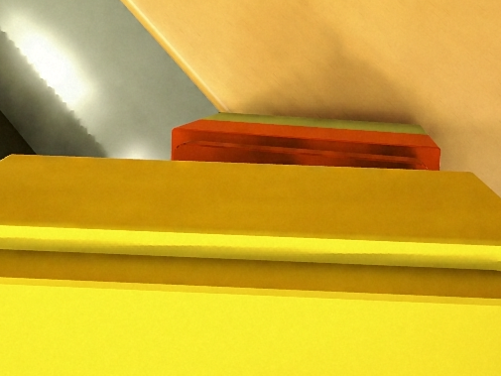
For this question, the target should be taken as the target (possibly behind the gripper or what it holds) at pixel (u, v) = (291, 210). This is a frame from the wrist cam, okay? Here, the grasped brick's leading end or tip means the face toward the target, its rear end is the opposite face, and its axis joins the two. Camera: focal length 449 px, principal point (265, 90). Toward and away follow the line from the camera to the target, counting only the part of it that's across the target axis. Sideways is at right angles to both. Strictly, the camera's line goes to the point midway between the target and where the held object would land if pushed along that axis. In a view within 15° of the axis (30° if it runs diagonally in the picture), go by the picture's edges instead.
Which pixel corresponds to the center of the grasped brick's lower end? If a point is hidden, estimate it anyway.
(237, 265)

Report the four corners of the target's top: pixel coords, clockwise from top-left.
(171, 141), (432, 162), (424, 287), (169, 251)

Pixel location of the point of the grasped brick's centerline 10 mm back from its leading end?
(230, 313)

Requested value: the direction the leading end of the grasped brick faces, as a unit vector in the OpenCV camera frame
[0.03, -0.20, 0.98]

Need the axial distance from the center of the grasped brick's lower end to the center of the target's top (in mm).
38

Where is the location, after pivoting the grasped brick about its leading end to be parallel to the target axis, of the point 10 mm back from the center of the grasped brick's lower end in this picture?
(214, 301)

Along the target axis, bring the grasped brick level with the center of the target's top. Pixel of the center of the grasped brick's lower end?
(284, 192)

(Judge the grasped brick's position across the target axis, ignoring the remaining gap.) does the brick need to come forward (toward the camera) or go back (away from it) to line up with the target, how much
back, 3 mm

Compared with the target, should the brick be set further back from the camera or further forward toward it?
Further back

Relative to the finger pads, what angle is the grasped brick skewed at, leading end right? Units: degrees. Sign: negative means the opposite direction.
1

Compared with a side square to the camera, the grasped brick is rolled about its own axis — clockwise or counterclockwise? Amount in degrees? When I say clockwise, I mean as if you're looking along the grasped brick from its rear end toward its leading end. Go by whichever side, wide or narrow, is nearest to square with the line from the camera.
7° counterclockwise

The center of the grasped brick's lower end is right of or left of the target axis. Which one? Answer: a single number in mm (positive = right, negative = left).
-3

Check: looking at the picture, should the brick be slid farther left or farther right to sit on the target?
Farther right

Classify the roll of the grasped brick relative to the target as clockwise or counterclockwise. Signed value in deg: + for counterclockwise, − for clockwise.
-1

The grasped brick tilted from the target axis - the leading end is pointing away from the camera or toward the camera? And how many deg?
2° toward

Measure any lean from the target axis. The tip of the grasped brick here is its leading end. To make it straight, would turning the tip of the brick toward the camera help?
No
